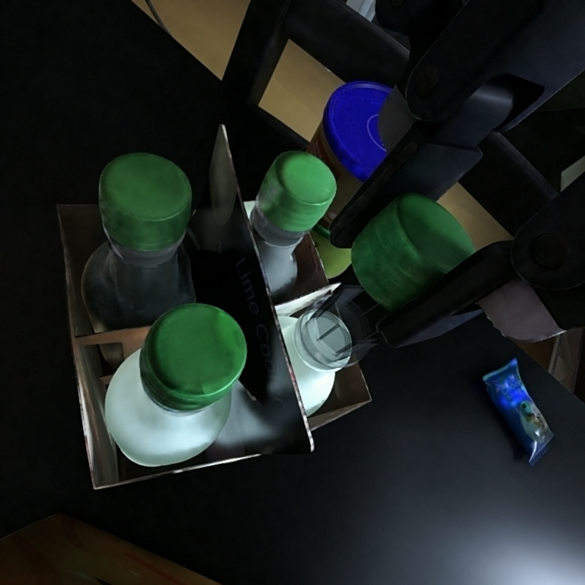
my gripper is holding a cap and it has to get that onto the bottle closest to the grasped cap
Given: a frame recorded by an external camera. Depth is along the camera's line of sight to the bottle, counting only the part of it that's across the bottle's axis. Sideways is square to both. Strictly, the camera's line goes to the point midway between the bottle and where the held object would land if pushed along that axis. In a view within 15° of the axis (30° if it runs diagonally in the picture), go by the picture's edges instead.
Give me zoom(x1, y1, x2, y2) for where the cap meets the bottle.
zoom(250, 200, 460, 410)
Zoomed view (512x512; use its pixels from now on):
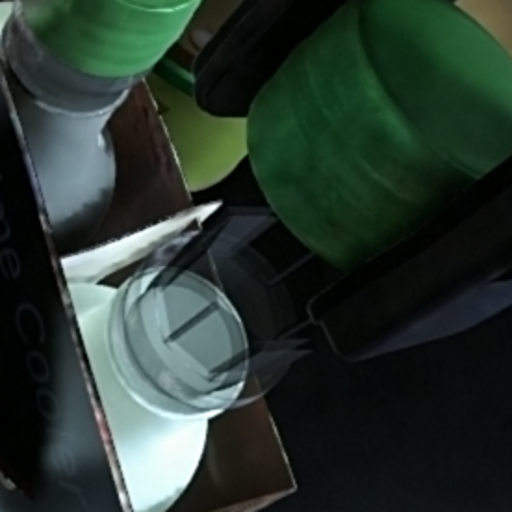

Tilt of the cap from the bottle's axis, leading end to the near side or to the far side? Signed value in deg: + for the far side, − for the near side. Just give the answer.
-8.8

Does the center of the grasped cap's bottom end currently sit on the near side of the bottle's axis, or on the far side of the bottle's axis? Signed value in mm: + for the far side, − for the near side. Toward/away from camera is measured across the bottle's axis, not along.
-2.1

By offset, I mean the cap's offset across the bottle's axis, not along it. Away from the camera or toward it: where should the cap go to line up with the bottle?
Away from it

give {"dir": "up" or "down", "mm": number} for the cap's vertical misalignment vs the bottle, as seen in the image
{"dir": "up", "mm": 4.2}

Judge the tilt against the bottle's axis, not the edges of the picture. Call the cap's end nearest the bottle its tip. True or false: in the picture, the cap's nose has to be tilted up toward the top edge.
True

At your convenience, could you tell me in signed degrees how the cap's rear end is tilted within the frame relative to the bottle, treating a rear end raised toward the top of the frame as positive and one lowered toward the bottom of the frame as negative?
+2.3°

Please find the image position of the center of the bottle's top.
[270, 276]

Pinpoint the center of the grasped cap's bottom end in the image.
[338, 179]

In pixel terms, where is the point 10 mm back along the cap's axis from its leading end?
[403, 124]

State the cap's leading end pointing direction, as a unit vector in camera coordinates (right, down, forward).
[-0.45, 0.51, 0.73]

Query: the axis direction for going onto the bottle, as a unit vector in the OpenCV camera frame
[-0.37, 0.42, 0.83]

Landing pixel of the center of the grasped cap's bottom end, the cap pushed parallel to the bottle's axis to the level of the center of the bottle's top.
[239, 257]

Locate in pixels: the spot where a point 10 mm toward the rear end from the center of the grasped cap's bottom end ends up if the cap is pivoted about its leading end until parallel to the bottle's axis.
[398, 132]
